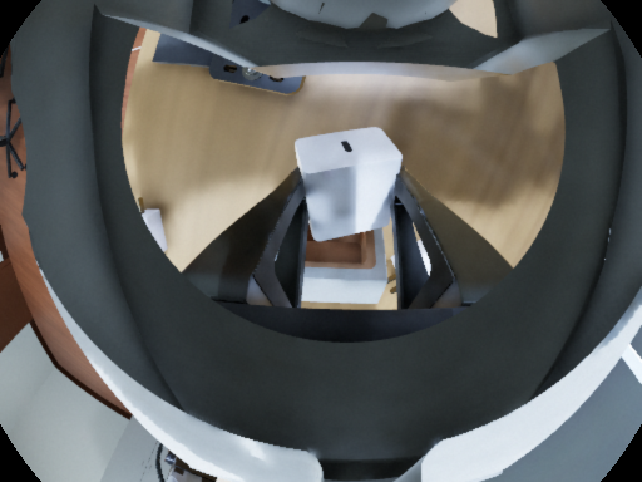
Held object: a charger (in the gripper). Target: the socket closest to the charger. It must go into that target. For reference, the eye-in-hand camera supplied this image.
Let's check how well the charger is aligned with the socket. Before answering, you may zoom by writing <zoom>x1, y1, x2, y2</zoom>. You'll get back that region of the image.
<zoom>240, 100, 460, 320</zoom>
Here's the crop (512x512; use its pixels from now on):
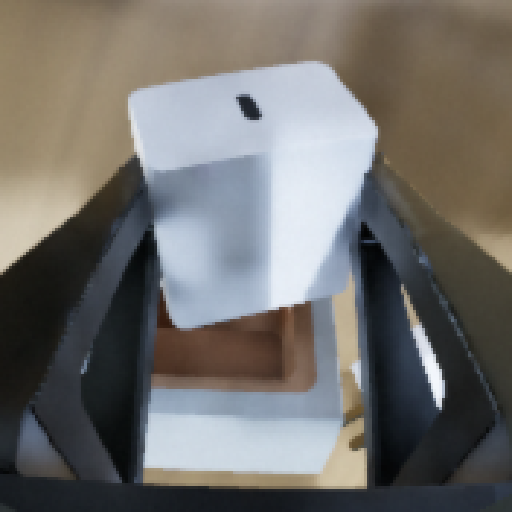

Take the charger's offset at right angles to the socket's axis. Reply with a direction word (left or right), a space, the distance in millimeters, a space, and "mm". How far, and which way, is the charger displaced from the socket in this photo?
right 10 mm

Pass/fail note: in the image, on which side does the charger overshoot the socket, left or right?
Right

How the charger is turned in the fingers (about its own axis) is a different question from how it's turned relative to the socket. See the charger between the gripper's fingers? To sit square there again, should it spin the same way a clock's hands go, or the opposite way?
It should spin the same way as a clock's hands, by 17°.

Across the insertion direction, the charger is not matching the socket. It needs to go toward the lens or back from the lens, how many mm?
Toward the lens, 3 mm.

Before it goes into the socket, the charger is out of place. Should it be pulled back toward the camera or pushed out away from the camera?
Pulled back

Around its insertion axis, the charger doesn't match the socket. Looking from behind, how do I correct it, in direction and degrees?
Clockwise by 16°

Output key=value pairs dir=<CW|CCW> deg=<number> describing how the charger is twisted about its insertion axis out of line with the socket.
dir=CCW deg=16

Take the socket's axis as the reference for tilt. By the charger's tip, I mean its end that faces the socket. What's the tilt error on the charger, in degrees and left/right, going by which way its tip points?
3° right
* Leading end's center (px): (248, 310)
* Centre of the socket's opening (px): (207, 326)
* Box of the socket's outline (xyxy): [115, 279, 296, 380]
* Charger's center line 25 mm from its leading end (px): (248, 239)
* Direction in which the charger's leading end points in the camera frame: [0.07, 0.58, 0.81]
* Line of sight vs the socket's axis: 35°
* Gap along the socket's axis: 3 mm
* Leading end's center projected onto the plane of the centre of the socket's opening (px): (247, 318)
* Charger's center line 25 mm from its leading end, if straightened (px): (254, 240)
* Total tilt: 3°
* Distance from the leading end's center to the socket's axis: 10 mm
